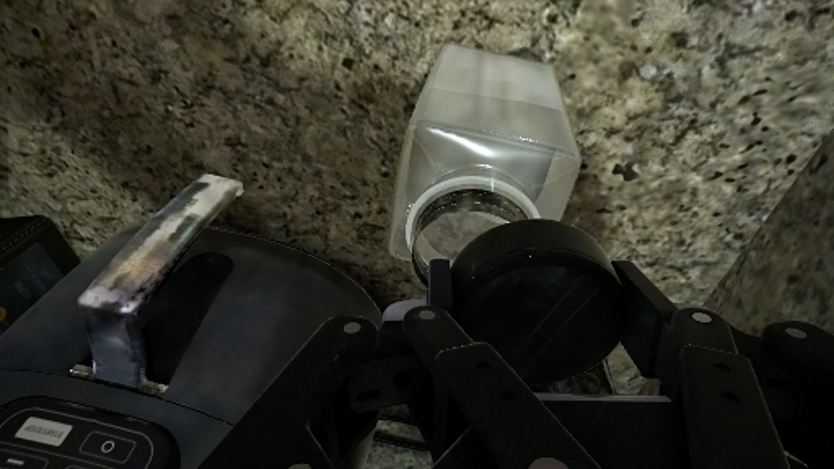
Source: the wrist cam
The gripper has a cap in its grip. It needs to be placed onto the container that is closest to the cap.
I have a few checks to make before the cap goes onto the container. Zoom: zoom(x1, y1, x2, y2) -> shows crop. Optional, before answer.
zoom(290, 20, 680, 410)
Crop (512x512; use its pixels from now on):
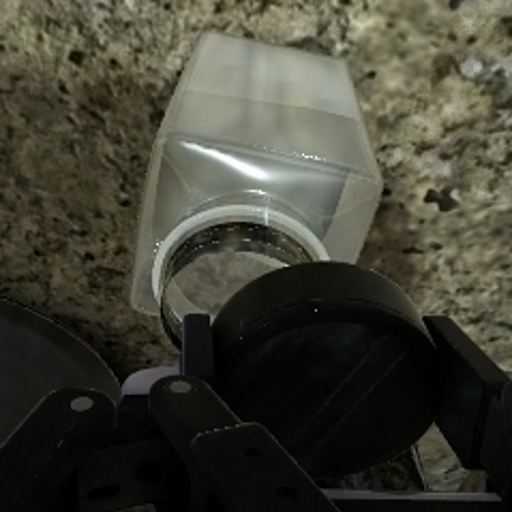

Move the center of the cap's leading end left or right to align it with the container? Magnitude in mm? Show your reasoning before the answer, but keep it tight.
Leading end at [312, 350], container at [238, 317]
Gap along the axis ≈ 18.1 mm
Pushed straight on, it lands at [309, 307]
Its miss has a component of 70.8 px right
Scale that way ≈ 3.56 px/mm
Offset = 70.8 / 3.56 = 19.9 mm
=> 19.9 mm left

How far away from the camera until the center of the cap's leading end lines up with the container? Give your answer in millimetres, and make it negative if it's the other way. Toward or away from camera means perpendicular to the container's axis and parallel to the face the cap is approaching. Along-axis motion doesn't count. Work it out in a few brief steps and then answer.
Leading end at [312, 350], container at [238, 317]
Gap along the axis ≈ 18.1 mm
Pushed straight on, it lands at [309, 307]
Its miss has a component of 11.4 px towards the camera
Scale that way ≈ 2.77 px/mm
Offset = 11.4 / 2.77 = 4.1 mm
=> 4.1

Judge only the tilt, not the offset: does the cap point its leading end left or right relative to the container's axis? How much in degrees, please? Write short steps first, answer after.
Leading end at [312, 350]
10 mm back along its center line: [318, 376]
If it were straight, that would be at [313, 377]
The difference has a component of 4.6 px right
At about 4.2 px/mm, that's 4.6 / 4.2 = 1.1 mm
Its back end leans asin(1.1 / 10) = 6° that way, so its leading end points left
=> 6 degrees left

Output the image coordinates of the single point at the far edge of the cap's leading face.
[308, 426]

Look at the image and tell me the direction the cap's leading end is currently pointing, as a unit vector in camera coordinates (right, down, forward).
[0.04, -0.54, 0.84]

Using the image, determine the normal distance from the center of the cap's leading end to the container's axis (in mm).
20.3
